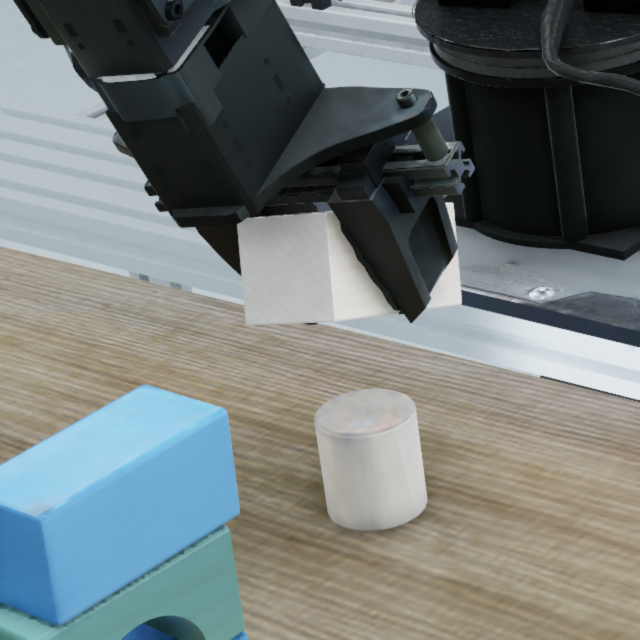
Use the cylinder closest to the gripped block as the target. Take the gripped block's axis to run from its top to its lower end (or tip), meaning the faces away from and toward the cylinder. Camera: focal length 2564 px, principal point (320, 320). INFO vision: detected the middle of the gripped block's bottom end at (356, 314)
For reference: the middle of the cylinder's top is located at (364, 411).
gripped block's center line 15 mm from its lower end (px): (352, 260)
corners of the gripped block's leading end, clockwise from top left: (245, 325), (377, 308), (462, 304), (333, 322)
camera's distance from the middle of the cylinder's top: 72.3 cm
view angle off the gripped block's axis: 87°
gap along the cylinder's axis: 30.8 mm
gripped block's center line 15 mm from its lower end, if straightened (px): (349, 265)
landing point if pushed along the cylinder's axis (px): (369, 413)
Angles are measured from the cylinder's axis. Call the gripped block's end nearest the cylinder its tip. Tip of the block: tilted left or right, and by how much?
Left by 4°
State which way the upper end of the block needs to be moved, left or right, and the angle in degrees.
Left, 4 degrees
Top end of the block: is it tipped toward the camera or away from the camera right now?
away
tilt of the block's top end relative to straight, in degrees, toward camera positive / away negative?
-22°
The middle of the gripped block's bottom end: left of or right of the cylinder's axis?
right
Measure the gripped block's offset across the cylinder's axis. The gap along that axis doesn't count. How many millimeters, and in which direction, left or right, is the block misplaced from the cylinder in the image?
1.4 mm, right
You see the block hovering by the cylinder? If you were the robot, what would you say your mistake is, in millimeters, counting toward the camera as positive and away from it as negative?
+1.4 mm
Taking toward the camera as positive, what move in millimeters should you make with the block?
-1.4 mm
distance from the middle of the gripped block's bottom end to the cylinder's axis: 2.0 mm
